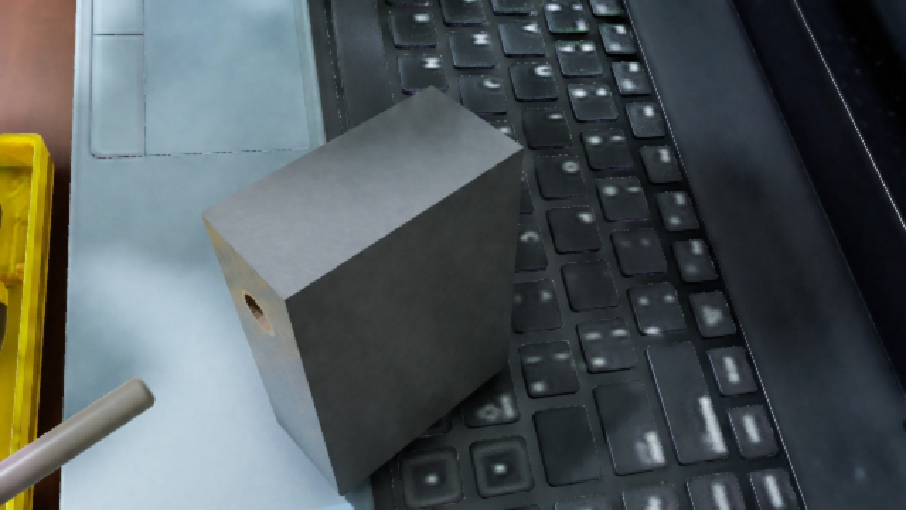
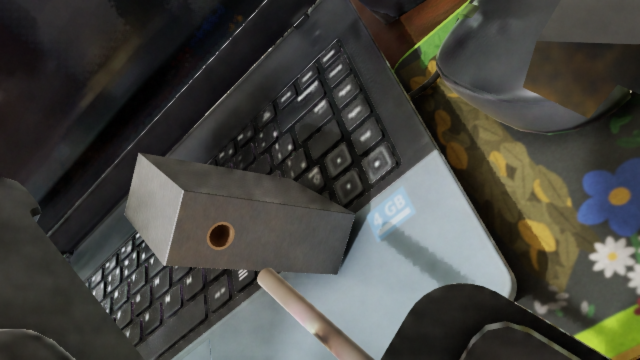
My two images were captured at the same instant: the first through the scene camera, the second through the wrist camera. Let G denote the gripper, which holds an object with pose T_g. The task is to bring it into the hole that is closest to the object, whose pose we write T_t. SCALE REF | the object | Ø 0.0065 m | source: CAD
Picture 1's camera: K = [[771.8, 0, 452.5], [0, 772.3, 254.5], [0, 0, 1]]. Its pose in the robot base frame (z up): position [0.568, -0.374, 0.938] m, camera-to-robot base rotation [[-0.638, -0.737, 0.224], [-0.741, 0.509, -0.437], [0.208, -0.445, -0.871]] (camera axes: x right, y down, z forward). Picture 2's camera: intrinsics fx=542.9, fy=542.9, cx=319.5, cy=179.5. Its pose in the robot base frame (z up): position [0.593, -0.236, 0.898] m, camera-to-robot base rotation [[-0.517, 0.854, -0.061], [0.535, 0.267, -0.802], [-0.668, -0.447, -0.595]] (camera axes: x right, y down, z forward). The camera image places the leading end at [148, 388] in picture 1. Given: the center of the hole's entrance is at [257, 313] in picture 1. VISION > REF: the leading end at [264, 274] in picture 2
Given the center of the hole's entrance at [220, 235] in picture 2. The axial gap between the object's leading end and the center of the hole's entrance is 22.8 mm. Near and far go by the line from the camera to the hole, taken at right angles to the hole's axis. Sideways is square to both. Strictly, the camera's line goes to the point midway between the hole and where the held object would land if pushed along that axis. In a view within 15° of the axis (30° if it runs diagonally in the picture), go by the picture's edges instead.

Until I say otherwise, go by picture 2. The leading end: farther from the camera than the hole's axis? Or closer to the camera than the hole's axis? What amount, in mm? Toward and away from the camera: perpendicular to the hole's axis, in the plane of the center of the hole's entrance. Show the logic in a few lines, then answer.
Picture 2: leading end at [264, 274], hole at [220, 235]
Picture 1: leading end at [148, 388], hole at [257, 313]
Let g be the gap along the axis, d the offset away from picture 2's camera, and s the offset downward in picture 2
s ≈ 0.0 mm
In picture 2 it looks 19.3 mm out along the axis: 0.52 g + 0.85 d = 19.3
In picture 1 it looks 24.1 mm out along the axis: 0.98 g + 0.2 d + 0.02 s = 24.1
Solving: g = 22.8 mm, d = 8.8 mm
=> Farther, 8.8 mm
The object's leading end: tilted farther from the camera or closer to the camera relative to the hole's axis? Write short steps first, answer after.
Leading end at [264, 274]
30 mm back along its center line: [317, 323]
If it were straight, that would be at [311, 317]
The difference has a component of 9.6 px farther from the camera
At about 2.49 px/mm, that's 9.6 / 2.49 = 3.9 mm
Its rear end leans asin(3.9 / 30) = 7° that way, so its leading end points closer to the camera
=> Closer
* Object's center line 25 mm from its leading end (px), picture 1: [20, 471]
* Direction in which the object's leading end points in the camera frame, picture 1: [0.78, -0.53, 0.32]
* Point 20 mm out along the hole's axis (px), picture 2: [244, 257]
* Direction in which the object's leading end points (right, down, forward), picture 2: [-0.59, -0.35, 0.72]
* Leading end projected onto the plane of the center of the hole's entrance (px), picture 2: [235, 249]
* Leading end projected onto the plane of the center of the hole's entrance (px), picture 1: [252, 321]
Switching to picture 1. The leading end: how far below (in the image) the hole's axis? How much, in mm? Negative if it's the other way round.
0.8
